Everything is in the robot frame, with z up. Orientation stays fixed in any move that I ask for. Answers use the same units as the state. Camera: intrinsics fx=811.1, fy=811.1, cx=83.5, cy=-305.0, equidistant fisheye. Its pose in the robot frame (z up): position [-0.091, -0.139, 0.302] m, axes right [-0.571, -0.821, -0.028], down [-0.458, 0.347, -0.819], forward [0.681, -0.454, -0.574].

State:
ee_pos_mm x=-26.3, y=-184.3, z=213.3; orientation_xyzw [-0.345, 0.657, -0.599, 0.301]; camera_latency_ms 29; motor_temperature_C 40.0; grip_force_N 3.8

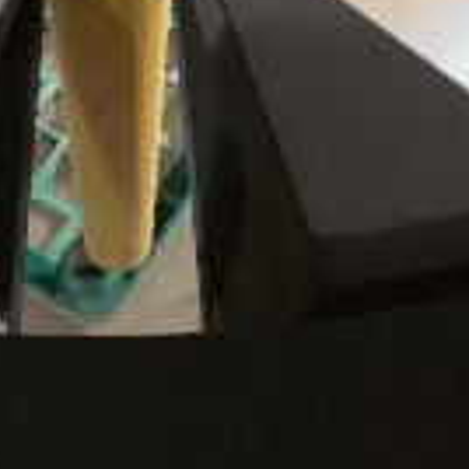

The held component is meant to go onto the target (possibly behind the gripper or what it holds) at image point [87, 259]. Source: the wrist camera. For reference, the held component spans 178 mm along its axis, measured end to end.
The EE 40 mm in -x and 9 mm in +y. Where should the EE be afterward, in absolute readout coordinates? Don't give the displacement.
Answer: x=-66.3, y=-175.3, z=213.3

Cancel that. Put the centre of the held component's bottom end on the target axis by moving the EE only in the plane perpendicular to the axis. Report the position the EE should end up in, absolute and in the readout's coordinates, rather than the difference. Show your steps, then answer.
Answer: Now at x=-26.3, y=-184.3, z=213.3
Move by x=2.0, y=9.9, z=0.0
x: -26.3 + 2.0 = -24.3
y: -184.3 + 9.9 = -174.4
z: 213.3 + 0.0 = 213.3
Answer: x=-24.3, y=-174.4, z=213.3
